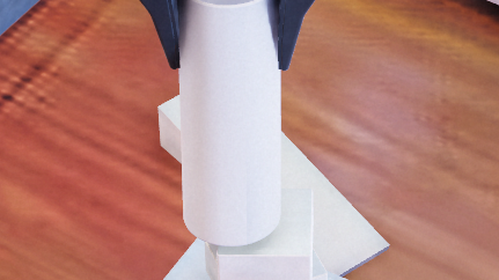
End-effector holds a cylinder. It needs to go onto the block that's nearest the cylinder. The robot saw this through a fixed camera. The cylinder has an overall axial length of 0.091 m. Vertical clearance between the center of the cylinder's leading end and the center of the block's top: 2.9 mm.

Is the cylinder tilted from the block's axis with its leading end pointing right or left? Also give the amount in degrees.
0°
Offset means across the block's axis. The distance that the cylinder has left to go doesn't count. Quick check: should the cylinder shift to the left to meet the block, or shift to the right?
It should shift to the right.
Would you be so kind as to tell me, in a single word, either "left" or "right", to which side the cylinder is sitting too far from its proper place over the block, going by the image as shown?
left
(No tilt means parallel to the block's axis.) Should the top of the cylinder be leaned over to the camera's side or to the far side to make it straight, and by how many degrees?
To the camera's side, 5 degrees.
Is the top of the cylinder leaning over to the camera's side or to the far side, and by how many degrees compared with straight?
To the far side, 5 degrees.
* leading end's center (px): (232, 216)
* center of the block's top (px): (265, 221)
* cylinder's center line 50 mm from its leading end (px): (227, 88)
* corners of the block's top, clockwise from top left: (220, 187), (313, 187), (311, 255), (216, 255)
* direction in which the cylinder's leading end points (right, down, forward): [0.00, 0.76, 0.65]
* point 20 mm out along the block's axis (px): (263, 175)
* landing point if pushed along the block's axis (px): (232, 222)
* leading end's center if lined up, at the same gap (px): (265, 214)
